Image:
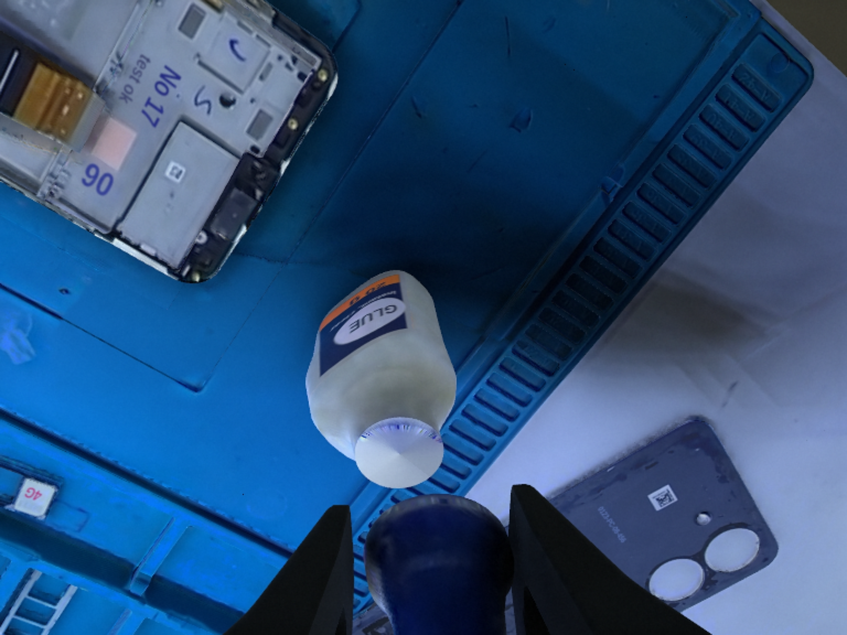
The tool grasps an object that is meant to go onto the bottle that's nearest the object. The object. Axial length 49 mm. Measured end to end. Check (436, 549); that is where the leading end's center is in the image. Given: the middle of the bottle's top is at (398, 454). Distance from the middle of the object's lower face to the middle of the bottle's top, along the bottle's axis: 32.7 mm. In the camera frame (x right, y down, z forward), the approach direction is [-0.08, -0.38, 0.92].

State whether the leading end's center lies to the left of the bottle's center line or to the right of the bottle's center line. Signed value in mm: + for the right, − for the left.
4.5
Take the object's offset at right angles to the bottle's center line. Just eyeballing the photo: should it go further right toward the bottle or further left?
It should go further left.
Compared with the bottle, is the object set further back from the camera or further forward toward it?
Further forward
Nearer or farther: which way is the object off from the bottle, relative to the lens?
Nearer
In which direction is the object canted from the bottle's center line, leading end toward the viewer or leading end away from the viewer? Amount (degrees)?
Away, 3°
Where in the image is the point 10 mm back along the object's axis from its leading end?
(443, 593)
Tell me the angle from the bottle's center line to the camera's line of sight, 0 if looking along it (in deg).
33°
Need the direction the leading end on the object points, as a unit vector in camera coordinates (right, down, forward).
[-0.08, -0.33, 0.94]
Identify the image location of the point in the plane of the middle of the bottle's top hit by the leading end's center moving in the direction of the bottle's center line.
(419, 438)
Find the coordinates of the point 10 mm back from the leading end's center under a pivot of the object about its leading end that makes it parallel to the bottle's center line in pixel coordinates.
(443, 597)
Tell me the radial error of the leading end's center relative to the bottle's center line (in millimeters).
5.5 mm
